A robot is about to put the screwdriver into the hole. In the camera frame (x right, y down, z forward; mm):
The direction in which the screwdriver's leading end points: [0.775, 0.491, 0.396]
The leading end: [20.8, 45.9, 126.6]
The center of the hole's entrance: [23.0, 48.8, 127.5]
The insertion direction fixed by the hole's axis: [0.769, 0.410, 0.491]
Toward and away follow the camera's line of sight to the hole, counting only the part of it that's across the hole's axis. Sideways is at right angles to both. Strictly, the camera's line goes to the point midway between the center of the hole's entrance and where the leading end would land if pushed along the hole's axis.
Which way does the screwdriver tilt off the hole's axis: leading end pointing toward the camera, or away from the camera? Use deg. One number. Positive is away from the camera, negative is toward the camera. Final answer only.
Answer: -4
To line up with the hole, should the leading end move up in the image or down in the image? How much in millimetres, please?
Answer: 1.7 mm down
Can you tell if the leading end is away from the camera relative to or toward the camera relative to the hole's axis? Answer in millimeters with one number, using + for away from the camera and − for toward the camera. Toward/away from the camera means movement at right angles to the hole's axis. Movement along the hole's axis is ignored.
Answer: +0.3
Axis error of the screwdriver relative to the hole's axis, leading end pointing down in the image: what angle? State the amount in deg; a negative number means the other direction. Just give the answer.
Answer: +6
